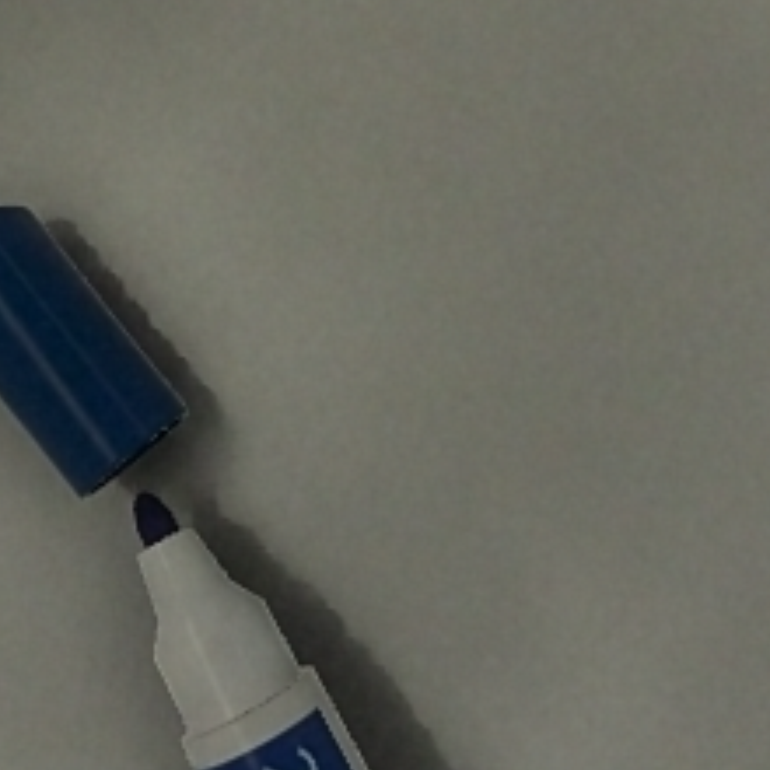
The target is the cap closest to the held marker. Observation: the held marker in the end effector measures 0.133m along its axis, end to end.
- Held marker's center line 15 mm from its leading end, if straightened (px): [226, 602]
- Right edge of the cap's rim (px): [183, 417]
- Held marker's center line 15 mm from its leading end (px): [204, 619]
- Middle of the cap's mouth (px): [136, 456]
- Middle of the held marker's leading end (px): [139, 492]
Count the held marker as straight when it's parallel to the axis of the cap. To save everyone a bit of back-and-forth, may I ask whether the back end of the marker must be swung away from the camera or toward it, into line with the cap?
Away
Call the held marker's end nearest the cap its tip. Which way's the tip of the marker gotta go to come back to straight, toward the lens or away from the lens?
Toward
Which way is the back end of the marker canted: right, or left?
It's canted left.
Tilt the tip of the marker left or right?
Left
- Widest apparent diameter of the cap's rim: 121 px
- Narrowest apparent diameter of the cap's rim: 7 px
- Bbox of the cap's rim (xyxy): [89, 417, 182, 494]
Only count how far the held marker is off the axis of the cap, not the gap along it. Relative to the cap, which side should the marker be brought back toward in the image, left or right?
Right
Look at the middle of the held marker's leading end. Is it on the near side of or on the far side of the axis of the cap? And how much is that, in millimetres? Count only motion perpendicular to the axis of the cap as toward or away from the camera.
Hard to tell from this view: somewhere between 25.0 mm to the near side and 3.0 mm to the far side. I'd look again from closer, or from another side.
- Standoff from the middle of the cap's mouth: 3.4 mm
